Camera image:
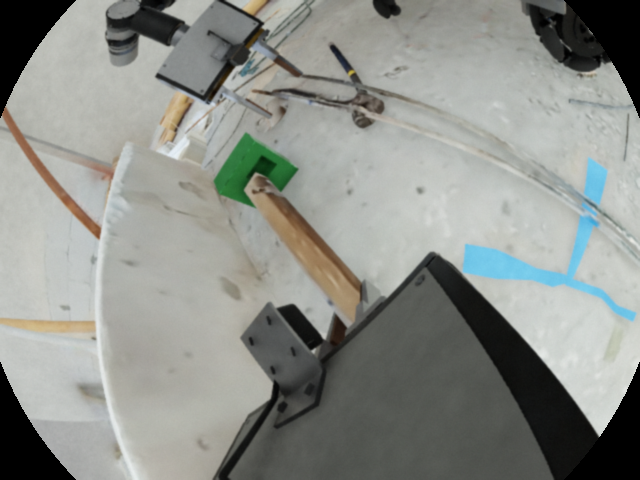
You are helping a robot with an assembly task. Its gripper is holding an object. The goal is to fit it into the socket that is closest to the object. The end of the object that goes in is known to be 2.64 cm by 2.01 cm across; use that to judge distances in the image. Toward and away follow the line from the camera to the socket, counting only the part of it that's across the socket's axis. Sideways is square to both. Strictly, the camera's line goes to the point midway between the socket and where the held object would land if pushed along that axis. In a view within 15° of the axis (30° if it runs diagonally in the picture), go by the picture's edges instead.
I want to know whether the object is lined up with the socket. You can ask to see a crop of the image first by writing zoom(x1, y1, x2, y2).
zoom(210, 130, 310, 230)
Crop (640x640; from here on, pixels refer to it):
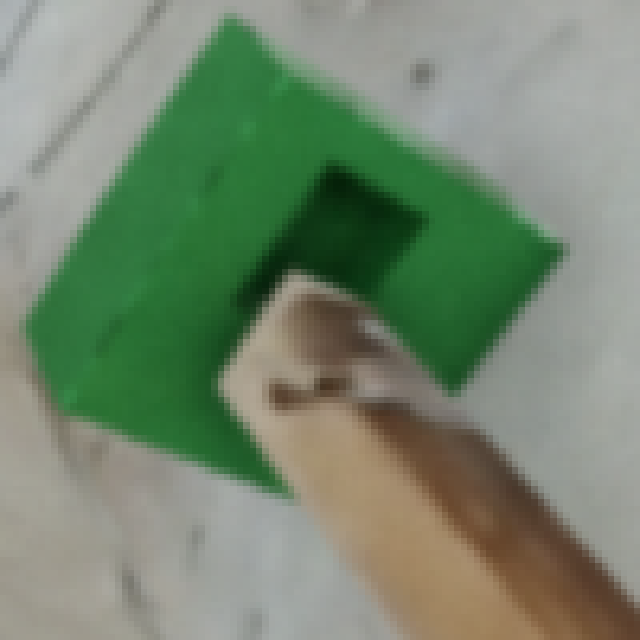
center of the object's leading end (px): [291, 342]
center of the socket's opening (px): [330, 260]
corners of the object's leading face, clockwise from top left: [291, 269], [368, 305], [292, 411], [214, 382]
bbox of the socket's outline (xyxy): [229, 160, 429, 352]
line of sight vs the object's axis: 40.5 degrees
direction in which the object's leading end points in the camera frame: [-0.56, -0.67, 0.49]
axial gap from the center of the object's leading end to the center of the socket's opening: 3 mm
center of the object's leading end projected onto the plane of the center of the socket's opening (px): [285, 334]

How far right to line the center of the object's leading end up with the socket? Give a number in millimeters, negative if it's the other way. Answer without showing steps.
15

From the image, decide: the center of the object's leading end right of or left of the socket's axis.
left

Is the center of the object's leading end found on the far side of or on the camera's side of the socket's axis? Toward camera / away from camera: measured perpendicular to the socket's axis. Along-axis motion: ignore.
far side

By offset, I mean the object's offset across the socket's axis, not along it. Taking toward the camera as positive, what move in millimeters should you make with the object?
7 mm

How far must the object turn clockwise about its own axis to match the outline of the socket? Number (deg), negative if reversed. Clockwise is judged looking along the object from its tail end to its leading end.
1.2
